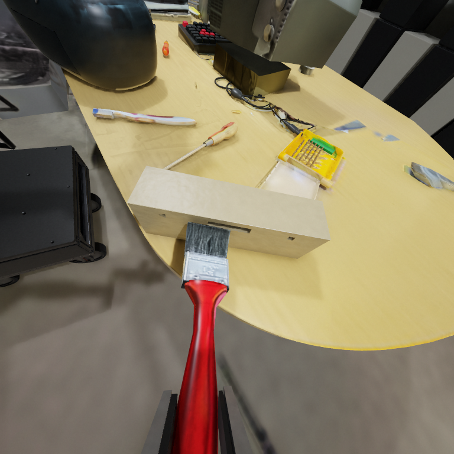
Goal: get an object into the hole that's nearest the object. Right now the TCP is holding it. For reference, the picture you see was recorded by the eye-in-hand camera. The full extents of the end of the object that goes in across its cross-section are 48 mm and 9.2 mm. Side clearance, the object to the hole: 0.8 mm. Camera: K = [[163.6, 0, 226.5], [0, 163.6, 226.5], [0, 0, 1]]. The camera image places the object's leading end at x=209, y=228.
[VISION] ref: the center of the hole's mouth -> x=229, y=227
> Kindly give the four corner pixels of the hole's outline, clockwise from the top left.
x=207, y=221, x=251, y=229, x=249, y=233, x=207, y=225
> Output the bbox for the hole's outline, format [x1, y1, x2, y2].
[207, 221, 251, 233]
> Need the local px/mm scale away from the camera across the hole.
0.4
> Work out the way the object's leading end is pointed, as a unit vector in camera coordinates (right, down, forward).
[-0.05, -0.65, 0.76]
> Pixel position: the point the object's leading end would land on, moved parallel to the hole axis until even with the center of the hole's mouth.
x=209, y=225
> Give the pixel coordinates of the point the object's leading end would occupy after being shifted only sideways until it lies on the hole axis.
x=228, y=230
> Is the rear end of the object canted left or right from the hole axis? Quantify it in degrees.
right, 7°
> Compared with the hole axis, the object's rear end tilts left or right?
right
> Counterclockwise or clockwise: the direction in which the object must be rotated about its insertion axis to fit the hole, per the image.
counterclockwise
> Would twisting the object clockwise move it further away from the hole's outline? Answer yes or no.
Yes
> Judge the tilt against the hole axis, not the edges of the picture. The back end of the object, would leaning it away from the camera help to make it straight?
Yes
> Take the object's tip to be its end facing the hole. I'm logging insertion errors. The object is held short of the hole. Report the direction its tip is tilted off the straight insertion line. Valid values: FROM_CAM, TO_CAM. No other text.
FROM_CAM
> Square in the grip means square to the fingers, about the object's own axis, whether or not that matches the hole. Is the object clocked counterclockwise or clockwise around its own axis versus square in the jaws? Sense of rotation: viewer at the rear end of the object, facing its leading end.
clockwise
